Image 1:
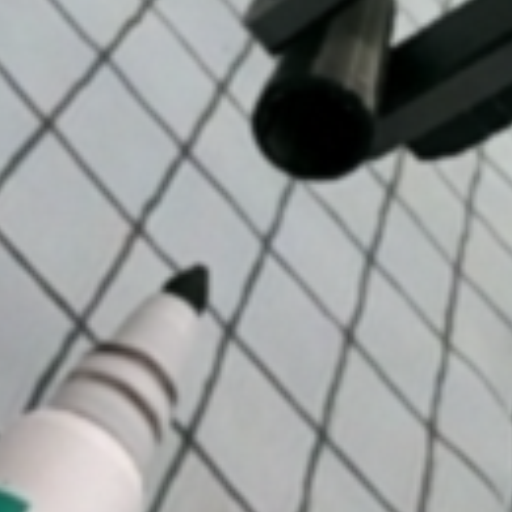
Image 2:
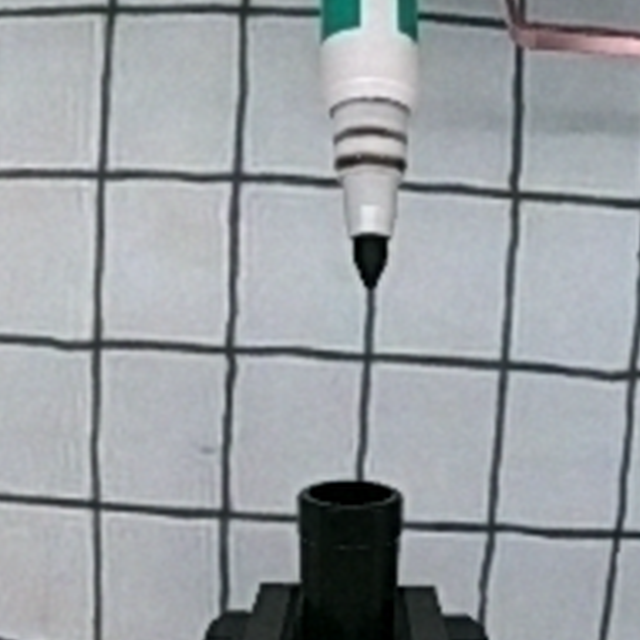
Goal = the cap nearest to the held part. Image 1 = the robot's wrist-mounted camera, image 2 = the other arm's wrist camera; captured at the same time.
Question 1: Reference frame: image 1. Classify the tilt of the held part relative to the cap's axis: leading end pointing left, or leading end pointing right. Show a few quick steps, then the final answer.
Leading end at [203, 267]
30 mm back along its center line: [79, 461]
If it were straight, that would be at [133, 437]
The difference has a component of 45.0 px left
At about 10.27 px/mm, that's 45.0 / 10.27 = 4.4 mm
Its back end leans asin(4.4 / 30) = 8° that way, so its leading end points right
Answer: Right

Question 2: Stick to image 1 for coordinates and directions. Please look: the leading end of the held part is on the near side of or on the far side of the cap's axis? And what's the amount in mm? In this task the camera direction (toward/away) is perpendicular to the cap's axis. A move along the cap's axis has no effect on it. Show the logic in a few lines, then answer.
Image 1: leading end at [203, 267], cap at [311, 131]
Image 2: leading end at [370, 288], cap at [350, 492]
Let g be the gap along the axis, d the offset away from image 1's camera, and s the offset to the right in image 1
s ≈ -6.5 mm
In image 1 it looks 19.2 mm out along the axis: 0.49 g + 0.87 d + 0.03 s = 19.2
In image 2 it looks 31.3 mm out along the axis: 0.96 g + 0.23 d - 0.14 s = 31.3
Solving: g = 30.4 mm, d = 5.2 mm
Answer: Far side, 5.2 mm

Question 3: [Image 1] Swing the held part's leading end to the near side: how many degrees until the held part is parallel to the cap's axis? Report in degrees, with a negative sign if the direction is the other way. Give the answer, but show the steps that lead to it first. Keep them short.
If it were straight, the held part would be seen about 37° from end-on
It's seen about 51° from end-on
Its back end leans 51 - 37 = 14° to the far side, so its leading end points to the near side
Answer: -14
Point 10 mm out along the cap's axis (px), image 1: [298, 168]
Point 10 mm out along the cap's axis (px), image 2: [351, 428]
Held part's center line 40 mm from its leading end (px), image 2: [369, 54]
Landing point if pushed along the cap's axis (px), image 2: [367, 479]
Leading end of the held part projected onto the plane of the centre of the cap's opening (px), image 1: [252, 145]
